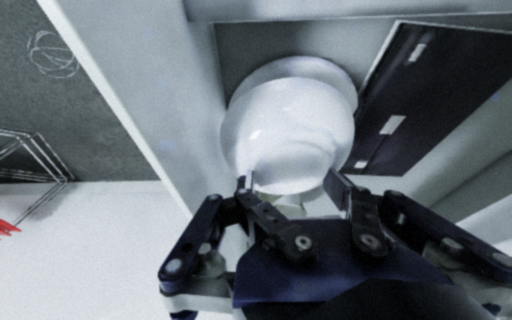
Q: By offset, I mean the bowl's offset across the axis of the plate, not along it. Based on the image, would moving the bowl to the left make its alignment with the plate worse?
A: Yes
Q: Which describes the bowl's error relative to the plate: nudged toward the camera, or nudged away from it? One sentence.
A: It's nudged toward the camera.
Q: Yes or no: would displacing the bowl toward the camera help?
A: No
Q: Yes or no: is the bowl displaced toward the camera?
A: Yes
